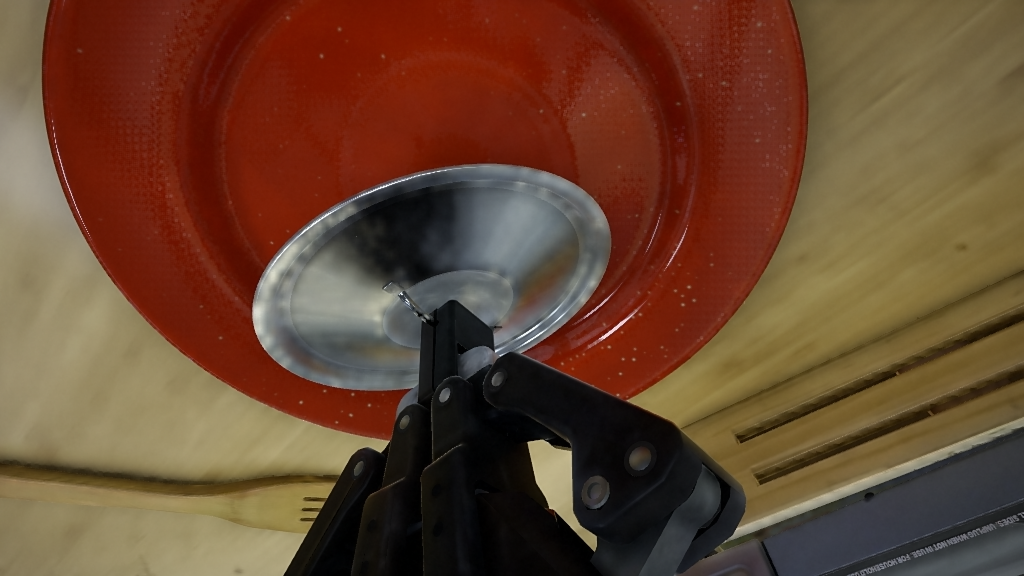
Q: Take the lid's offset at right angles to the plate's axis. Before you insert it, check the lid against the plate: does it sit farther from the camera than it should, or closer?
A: Farther
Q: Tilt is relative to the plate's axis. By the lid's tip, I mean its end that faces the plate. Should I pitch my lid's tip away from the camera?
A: Yes.
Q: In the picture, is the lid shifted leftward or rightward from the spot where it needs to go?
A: It's shifted leftward.
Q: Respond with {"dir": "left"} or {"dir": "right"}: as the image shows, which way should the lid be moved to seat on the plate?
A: {"dir": "right"}
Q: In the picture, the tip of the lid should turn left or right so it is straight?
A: right
